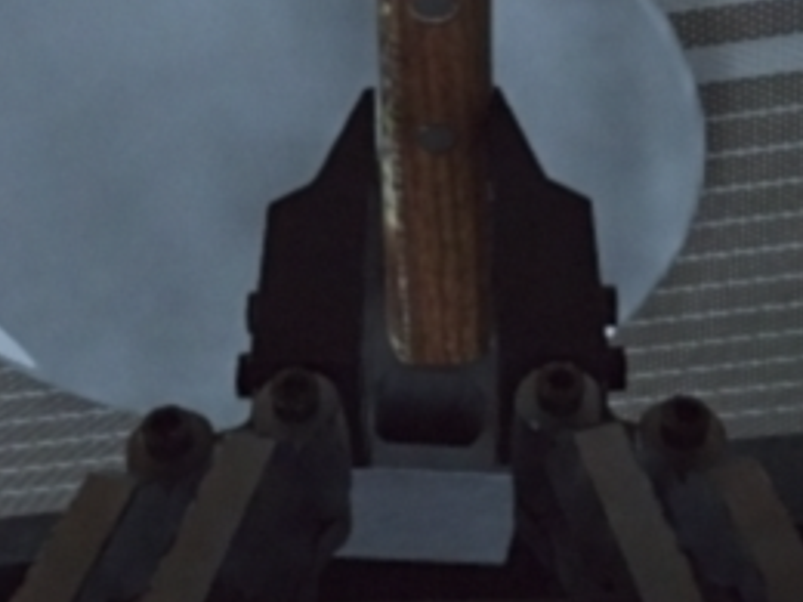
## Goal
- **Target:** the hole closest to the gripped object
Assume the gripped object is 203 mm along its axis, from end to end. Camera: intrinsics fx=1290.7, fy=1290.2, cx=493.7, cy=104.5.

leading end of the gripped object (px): (441, 340)
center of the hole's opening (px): (427, 408)
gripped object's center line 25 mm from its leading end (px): (439, 261)
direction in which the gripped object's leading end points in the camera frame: [-0.02, 0.68, 0.73]
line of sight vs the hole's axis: 34.1°
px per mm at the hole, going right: 4.9
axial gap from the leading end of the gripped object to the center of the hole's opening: 27.2 mm
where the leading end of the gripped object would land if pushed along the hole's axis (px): (426, 422)
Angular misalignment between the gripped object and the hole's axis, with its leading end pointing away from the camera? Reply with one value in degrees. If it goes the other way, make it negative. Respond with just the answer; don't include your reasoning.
5.0
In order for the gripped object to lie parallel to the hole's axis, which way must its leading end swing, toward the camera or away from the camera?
toward
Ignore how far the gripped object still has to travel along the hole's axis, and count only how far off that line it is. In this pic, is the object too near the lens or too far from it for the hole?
Too near
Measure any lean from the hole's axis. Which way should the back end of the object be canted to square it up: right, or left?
It should be canted right.
